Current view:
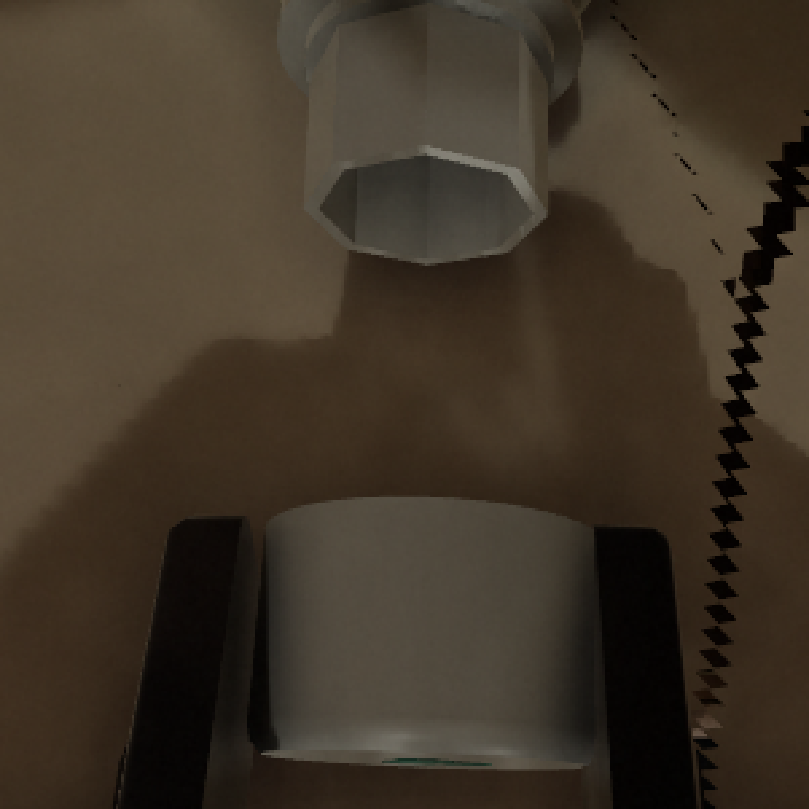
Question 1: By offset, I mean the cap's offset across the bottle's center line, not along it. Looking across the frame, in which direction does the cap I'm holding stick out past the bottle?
To the right.

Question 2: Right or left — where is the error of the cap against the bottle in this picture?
Right

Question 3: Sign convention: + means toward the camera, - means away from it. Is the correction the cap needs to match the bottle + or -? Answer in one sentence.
The correction is -.

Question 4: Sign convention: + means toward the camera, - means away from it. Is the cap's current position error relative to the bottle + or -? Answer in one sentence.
The error is +.
